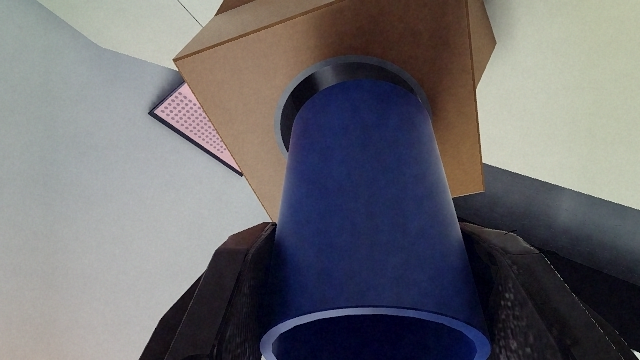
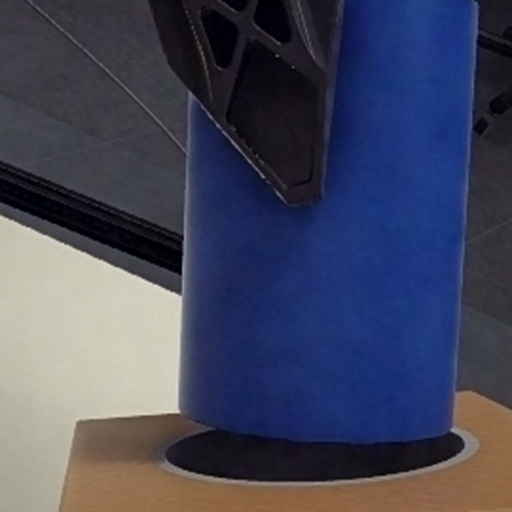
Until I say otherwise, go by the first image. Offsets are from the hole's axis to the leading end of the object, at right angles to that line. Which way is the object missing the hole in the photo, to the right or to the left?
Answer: It's missing it to the right.
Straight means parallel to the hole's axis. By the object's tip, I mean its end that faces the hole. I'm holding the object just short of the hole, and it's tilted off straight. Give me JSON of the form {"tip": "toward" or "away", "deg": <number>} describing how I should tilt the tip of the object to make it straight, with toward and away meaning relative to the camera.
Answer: {"tip": "away", "deg": 6}
